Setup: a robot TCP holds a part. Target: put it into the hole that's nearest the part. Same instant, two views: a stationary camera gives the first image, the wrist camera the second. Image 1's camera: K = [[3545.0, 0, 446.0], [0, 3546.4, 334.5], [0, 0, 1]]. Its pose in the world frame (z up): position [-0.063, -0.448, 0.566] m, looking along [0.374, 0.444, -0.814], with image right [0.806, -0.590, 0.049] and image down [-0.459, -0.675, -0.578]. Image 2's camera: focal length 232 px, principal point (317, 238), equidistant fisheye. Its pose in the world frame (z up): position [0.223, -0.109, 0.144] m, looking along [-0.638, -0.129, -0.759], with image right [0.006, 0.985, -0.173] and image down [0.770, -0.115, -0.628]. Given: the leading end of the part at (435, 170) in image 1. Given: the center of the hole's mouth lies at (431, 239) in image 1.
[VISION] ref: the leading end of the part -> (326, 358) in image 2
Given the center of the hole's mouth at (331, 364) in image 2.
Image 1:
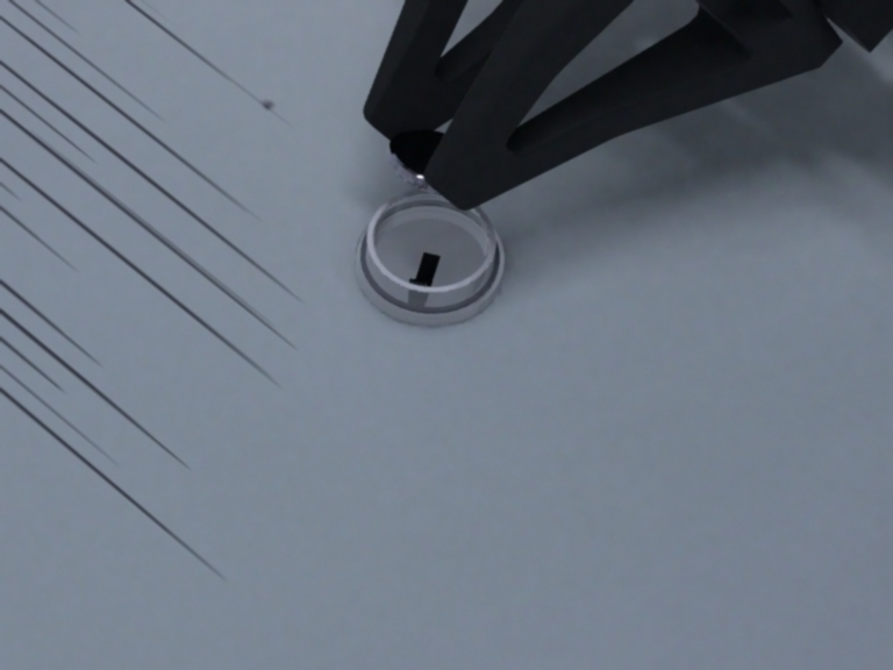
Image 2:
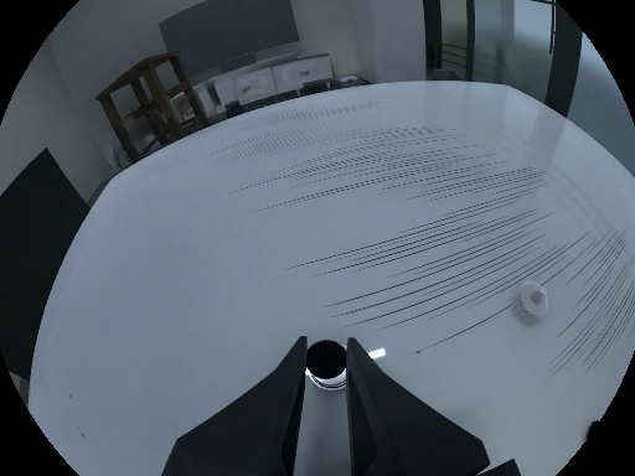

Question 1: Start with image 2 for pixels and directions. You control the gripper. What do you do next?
Swing the part's tail end 8° left and 24° up in the image, pivoting on its leading end. Then push it straight in.
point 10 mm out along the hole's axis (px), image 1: (433, 208)
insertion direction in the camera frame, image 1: [-0.05, 0.58, 0.81]
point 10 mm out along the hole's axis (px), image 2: (329, 362)
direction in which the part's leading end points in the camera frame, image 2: [0.01, 0.27, 0.96]
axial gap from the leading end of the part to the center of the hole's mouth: 2.18 cm
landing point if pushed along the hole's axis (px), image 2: (331, 364)
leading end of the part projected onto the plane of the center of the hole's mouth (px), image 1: (430, 239)
